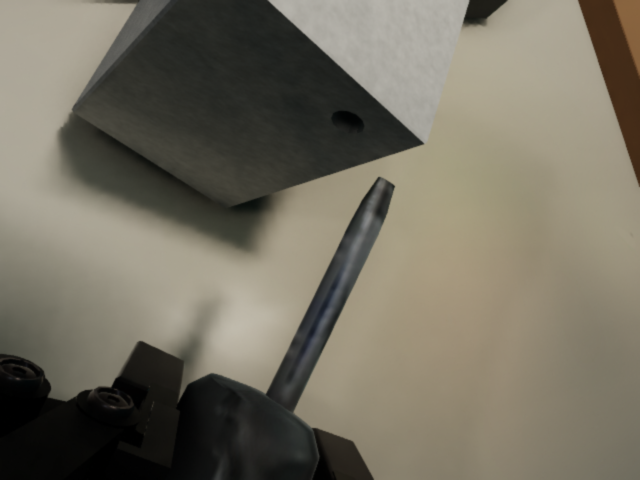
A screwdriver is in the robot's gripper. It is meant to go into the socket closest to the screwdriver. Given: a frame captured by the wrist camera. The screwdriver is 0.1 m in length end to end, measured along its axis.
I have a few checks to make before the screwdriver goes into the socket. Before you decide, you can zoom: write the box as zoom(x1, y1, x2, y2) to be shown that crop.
zoom(210, 50, 570, 410)
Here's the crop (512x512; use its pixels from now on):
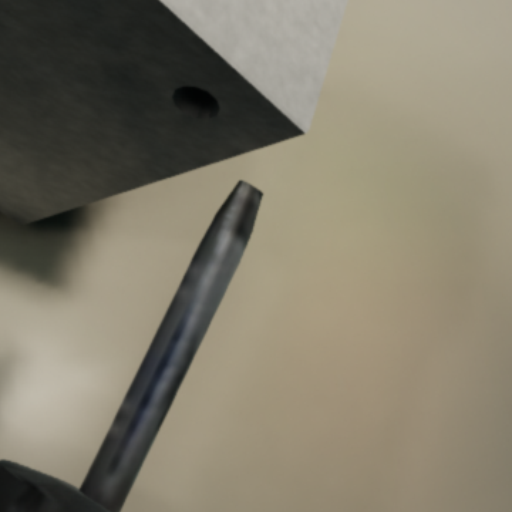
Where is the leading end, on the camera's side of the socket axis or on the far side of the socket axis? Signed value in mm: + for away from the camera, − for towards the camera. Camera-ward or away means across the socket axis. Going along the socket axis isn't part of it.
-3.7
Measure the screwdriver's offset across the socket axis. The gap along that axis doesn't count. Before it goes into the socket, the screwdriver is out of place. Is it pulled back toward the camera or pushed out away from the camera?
Pulled back
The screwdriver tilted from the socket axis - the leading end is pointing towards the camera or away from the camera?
Towards
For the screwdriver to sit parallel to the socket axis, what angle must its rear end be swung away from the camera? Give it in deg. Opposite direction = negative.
-12.3
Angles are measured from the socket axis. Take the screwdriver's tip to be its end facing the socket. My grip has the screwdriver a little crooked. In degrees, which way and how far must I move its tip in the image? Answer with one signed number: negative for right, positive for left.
7.4°
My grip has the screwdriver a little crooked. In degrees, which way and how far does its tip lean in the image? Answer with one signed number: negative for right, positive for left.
-7.4°
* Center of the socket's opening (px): (195, 103)
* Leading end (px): (251, 187)
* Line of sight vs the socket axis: 55.4°
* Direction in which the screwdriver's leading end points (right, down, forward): [0.45, -0.88, 0.17]
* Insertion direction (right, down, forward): [0.31, -0.87, 0.38]
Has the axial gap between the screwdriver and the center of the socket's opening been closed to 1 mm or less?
No
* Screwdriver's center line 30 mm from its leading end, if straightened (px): (173, 429)
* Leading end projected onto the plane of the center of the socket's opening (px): (275, 111)
